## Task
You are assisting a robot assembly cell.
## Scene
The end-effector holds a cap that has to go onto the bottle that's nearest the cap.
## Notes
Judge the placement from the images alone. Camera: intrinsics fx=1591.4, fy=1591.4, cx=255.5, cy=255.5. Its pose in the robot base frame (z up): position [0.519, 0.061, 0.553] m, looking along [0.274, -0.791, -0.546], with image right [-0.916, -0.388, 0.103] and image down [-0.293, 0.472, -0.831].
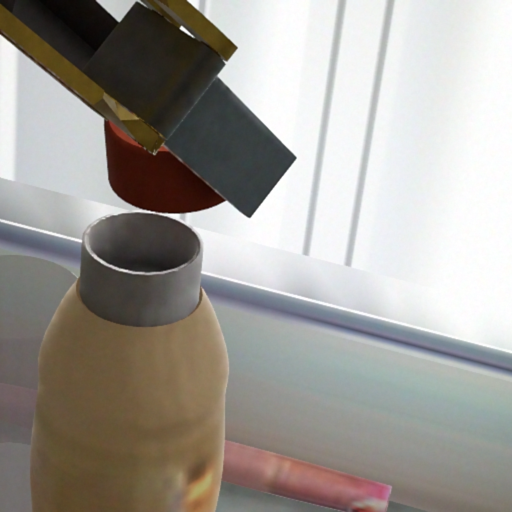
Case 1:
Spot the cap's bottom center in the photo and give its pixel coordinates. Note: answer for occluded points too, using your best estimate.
x=177, y=172
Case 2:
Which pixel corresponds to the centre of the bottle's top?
x=143, y=241
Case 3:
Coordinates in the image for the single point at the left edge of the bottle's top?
x=81, y=236
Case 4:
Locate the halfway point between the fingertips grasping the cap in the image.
x=202, y=137
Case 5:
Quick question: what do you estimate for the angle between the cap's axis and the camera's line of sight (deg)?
55
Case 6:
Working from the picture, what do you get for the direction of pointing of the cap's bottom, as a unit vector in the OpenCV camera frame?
[0.01, 0.79, 0.62]
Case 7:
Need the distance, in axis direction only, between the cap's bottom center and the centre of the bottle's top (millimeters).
23.4
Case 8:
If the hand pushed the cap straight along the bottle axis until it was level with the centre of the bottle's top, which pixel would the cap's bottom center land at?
x=171, y=240
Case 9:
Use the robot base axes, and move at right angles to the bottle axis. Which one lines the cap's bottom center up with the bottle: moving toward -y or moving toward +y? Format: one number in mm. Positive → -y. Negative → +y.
-5.0
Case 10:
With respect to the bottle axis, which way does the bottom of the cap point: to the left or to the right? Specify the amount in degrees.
7° right
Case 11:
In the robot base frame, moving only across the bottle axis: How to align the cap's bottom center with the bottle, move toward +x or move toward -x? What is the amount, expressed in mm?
6.9 mm +x
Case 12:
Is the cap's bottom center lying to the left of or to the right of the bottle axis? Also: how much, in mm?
8.3 mm right
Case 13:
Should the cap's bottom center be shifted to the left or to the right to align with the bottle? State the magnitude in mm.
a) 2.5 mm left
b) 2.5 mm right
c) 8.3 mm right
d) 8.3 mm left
d
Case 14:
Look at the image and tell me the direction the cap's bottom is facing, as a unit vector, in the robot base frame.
[-0.07, -0.12, -0.99]
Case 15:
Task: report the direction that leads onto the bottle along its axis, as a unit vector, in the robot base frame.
[0.00, 0.00, -1.00]
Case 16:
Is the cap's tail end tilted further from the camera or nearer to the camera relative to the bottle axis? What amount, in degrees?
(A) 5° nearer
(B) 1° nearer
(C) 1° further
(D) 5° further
A
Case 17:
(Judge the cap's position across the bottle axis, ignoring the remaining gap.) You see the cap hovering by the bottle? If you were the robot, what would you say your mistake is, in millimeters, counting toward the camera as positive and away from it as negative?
-1.8 mm
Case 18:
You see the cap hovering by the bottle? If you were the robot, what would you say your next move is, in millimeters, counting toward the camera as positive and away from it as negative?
+1.8 mm
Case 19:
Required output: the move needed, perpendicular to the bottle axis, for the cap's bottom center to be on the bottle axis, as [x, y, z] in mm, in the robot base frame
[6.9, 5.0, 0.0]
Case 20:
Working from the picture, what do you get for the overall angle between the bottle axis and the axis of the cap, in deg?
8
